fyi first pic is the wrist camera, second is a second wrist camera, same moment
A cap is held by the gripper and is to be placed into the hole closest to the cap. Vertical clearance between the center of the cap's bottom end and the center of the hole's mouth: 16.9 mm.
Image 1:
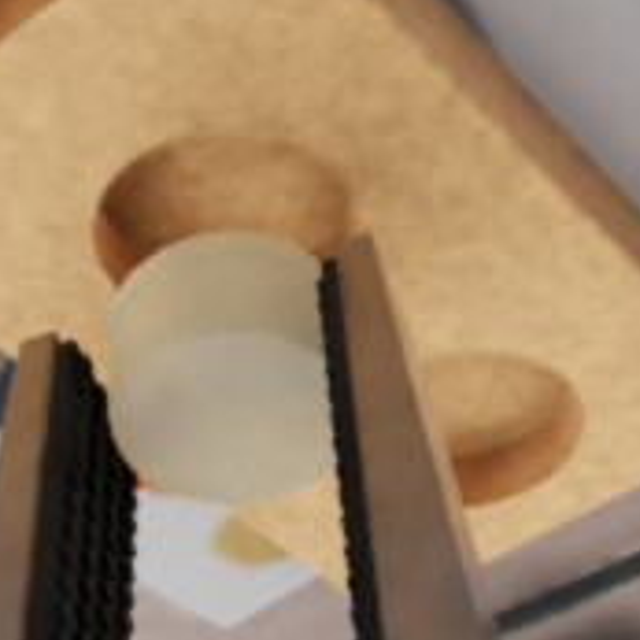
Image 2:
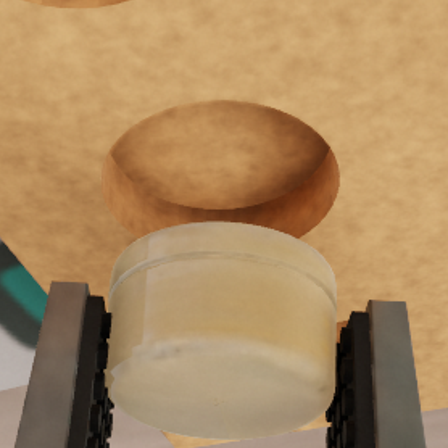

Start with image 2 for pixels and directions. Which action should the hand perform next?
Swing the cap's back end 3° to the right and 6° nearer to the camera, pivoting on its leading end. Then slide it straight in.
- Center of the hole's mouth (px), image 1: (227, 234)
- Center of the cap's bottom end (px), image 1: (229, 328)
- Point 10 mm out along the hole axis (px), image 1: (229, 288)
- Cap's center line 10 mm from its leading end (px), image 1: (232, 382)
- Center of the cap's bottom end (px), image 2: (223, 281)
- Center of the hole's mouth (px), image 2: (220, 187)
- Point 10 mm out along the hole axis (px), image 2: (220, 240)
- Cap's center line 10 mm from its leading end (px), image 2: (220, 349)
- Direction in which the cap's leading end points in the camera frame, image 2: [0.05, -0.81, 0.59]
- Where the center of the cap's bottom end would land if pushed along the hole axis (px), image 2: (221, 186)
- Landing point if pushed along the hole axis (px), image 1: (226, 235)
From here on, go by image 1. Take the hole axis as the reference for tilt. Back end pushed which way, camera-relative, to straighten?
Away from the camera.
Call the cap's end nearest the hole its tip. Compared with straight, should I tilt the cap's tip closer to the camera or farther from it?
Closer to the camera.
